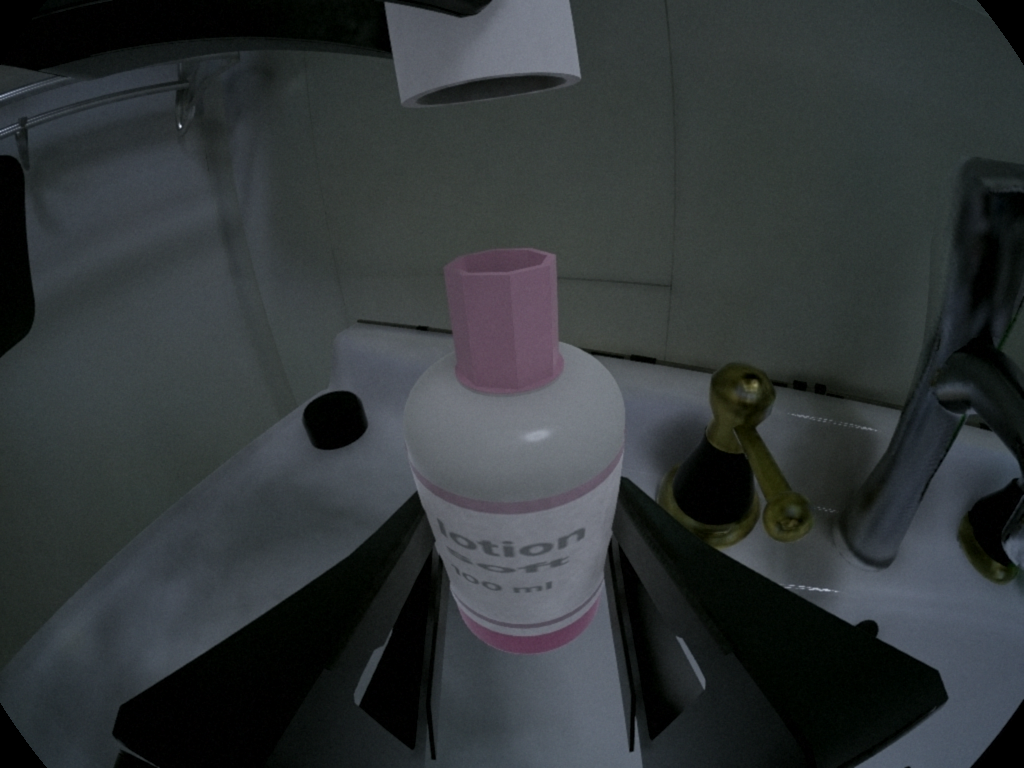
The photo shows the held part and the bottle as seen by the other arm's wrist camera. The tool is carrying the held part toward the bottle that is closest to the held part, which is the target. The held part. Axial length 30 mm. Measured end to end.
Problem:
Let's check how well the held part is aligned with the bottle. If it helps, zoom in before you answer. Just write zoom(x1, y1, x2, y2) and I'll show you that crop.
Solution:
zoom(310, 0, 740, 430)
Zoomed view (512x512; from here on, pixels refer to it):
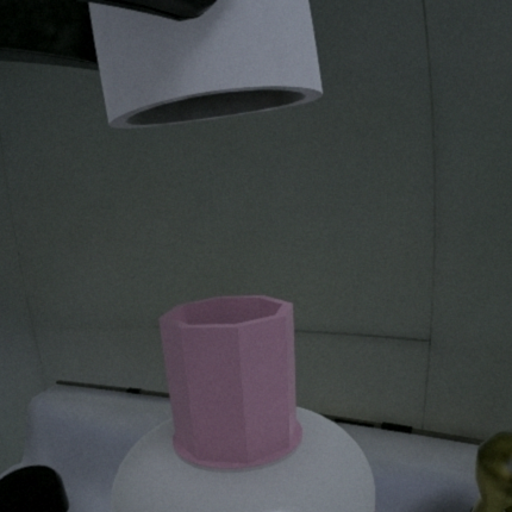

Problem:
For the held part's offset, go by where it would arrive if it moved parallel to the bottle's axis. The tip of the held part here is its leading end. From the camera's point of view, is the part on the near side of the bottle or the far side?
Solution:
The near side.

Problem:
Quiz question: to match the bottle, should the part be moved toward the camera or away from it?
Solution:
Away from it

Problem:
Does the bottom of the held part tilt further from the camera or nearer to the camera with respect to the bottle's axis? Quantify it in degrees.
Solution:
2° further

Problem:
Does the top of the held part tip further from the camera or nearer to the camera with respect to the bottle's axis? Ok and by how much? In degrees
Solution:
2° nearer

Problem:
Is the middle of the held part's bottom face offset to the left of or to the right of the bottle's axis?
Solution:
Right

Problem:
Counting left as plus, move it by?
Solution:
0.9 mm

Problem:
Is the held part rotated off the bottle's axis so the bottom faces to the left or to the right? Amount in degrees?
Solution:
4° right

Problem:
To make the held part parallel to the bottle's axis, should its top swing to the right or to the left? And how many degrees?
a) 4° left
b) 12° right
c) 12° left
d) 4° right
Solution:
d
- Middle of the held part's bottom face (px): (215, 107)
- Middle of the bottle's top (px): (225, 309)
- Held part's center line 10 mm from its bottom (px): (202, 28)
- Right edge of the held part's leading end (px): (320, 97)
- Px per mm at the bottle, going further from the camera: 1.7
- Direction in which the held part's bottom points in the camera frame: [0.14, 0.83, 0.54]
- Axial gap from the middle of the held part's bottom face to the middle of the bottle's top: 26.3 mm
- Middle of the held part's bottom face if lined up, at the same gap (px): (208, 118)
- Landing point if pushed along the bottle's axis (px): (234, 325)
